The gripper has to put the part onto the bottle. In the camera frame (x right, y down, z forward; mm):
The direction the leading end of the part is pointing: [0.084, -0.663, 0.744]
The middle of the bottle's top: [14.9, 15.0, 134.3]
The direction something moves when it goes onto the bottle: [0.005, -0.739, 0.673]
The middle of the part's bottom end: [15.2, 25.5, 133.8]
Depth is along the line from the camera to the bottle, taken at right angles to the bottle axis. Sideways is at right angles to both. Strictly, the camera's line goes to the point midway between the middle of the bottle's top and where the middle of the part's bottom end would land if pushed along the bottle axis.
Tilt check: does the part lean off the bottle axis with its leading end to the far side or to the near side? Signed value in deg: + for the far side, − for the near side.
6.5

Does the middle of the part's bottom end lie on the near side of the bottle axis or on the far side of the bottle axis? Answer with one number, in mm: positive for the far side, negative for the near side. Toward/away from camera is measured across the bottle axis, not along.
6.7

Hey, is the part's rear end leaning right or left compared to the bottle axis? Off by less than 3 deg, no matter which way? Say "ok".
left

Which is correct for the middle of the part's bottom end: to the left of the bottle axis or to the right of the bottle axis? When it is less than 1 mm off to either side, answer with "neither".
neither
